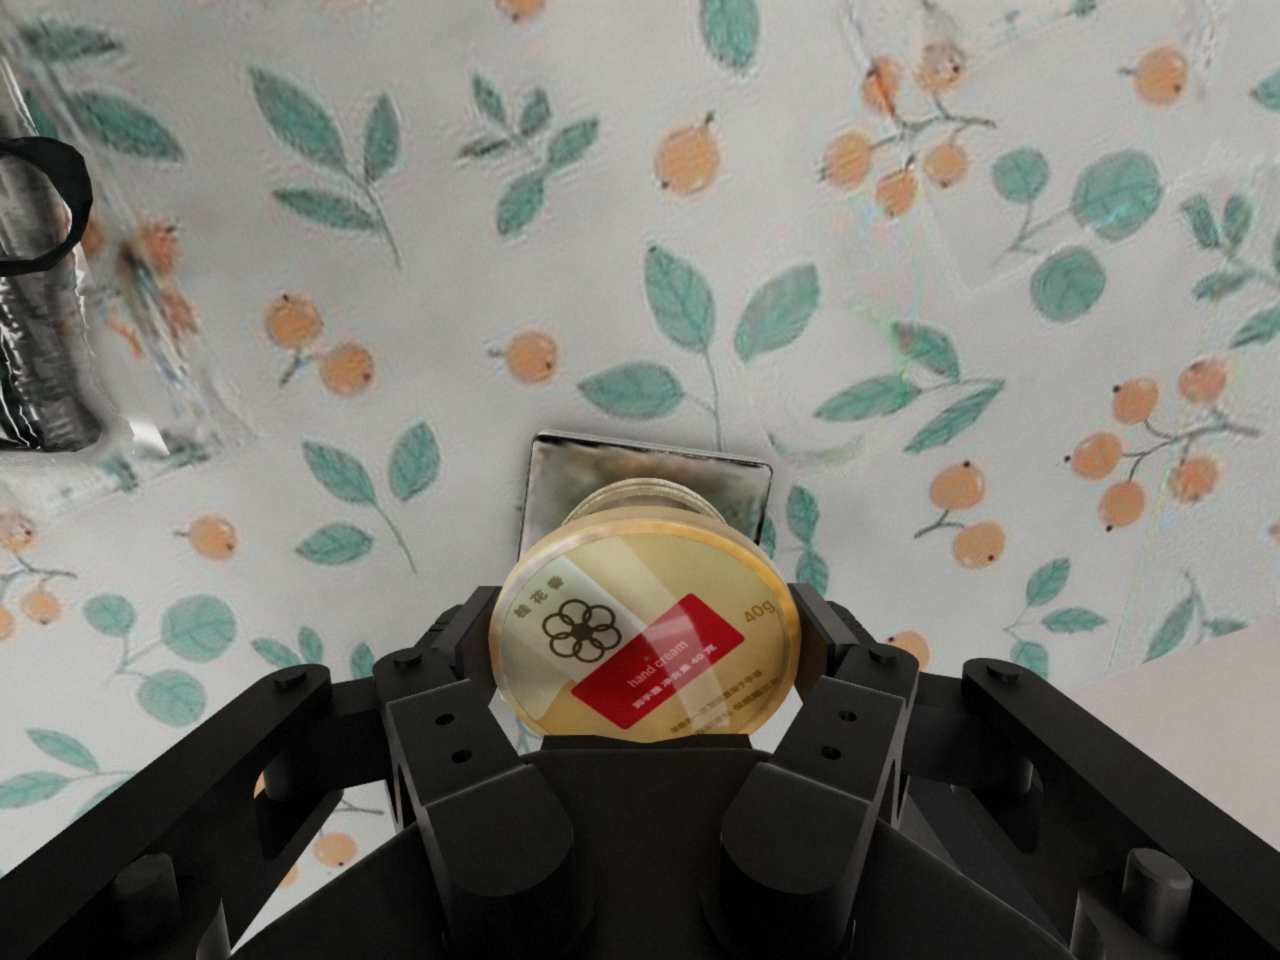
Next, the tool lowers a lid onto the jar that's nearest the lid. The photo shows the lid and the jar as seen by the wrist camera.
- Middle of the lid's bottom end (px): (645, 639)
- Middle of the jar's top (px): (645, 584)
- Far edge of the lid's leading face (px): (649, 746)
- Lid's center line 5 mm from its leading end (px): (645, 653)
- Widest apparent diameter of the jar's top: 196 px
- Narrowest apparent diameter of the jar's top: 185 px
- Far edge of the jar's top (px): (648, 675)
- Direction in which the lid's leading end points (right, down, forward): [0.00, -0.41, 0.91]
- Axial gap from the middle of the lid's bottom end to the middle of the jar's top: 63.7 mm
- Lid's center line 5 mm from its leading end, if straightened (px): (645, 648)
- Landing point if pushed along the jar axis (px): (642, 560)

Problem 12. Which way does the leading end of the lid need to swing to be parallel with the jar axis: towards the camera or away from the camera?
Away

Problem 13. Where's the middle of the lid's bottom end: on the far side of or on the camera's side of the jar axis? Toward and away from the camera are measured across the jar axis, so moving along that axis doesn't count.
Camera's side

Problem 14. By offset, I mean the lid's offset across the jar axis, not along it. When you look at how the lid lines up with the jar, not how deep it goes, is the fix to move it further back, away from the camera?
Yes

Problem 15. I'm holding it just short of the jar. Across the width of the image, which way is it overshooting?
To the left.
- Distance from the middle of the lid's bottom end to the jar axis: 9.1 mm
